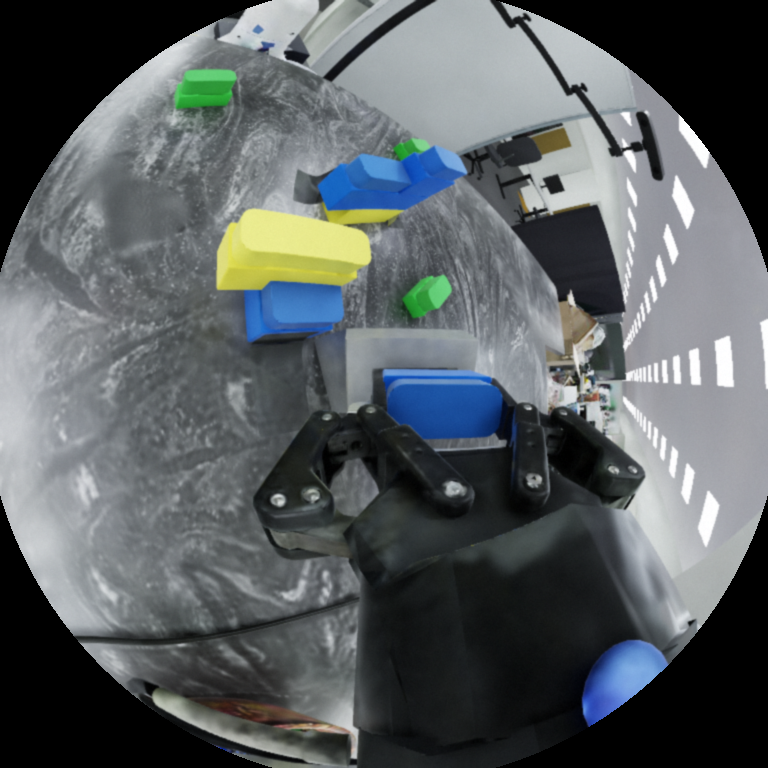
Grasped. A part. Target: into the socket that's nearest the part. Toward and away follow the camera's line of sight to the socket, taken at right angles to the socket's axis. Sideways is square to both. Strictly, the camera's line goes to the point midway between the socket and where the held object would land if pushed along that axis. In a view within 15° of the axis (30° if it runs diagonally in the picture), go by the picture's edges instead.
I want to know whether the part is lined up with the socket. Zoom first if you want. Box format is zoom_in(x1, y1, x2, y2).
zoom_in(310, 270, 520, 480)
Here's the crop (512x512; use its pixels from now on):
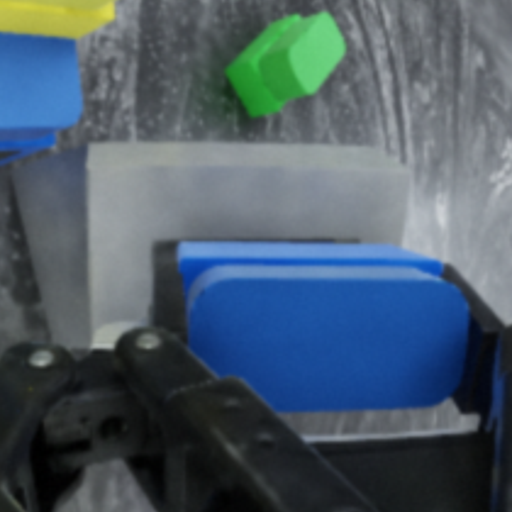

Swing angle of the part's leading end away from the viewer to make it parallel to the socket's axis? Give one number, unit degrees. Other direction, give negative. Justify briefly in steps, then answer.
Leading end at [286, 297]
50 mm back along its center line: [326, 337]
If it were straight, that would be at [341, 388]
The difference has a component of 47.5 px toward the viewer
At about 3.68 px/mm, that's 47.5 / 3.68 = 12.9 mm
Its back end leans asin(12.9 / 50) = 15° that way, so its leading end points away from the viewer
=> -15
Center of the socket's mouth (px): [256, 289]
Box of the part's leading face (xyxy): [176, 241, 393, 350]
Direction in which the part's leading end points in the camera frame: [-0.02, -0.15, 0.99]
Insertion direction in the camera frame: [-0.11, -0.38, 0.92]
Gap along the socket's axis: 13.0 mm
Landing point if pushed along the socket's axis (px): [276, 279]
